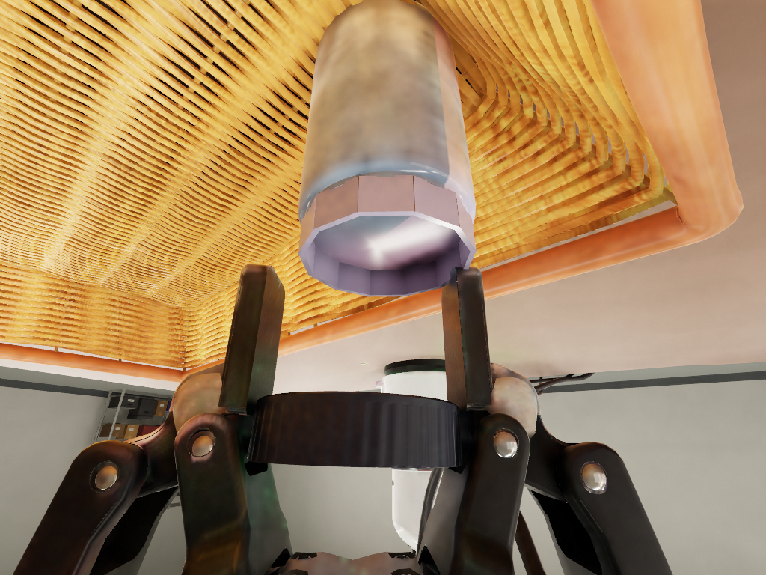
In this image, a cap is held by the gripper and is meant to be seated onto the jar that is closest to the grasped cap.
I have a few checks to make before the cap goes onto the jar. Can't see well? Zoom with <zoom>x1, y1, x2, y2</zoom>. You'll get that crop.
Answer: <zoom>210, 180, 580, 550</zoom>
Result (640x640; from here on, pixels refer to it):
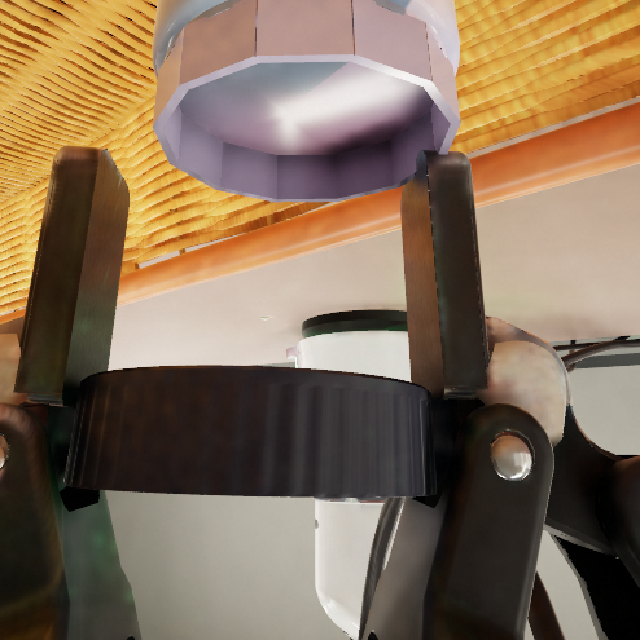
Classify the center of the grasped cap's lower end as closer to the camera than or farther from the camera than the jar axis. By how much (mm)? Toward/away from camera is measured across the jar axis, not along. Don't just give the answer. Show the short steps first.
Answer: Leading end at (258, 389), jar at (306, 145)
Gap along the axis ≈ 33.9 mm
Pushed straight on, it lands at (263, 188)
Its miss has a component of 44.1 px farther from the camera
Scale that way ≈ 2.69 px/mm
Offset = 44.1 / 2.69 = 16.4 mm
Answer: Farther, 16.4 mm
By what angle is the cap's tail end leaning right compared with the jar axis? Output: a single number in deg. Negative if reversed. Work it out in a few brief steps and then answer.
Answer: Leading end at (258, 389)
10 mm back along its center line: (254, 461)
If it were straight, that would be at (256, 461)
The difference has a component of 1.6 px left
At about 6.84 px/mm, that's 1.6 / 6.84 = 0.2 mm
Its tail end leans asin(0.2 / 10) = 1° that way, so its leading end points right
Answer: -1
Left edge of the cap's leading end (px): (88, 384)
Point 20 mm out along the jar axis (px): (306, 271)
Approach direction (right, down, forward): [0.00, -0.91, 0.42]
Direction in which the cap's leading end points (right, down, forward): [0.02, -0.91, 0.42]
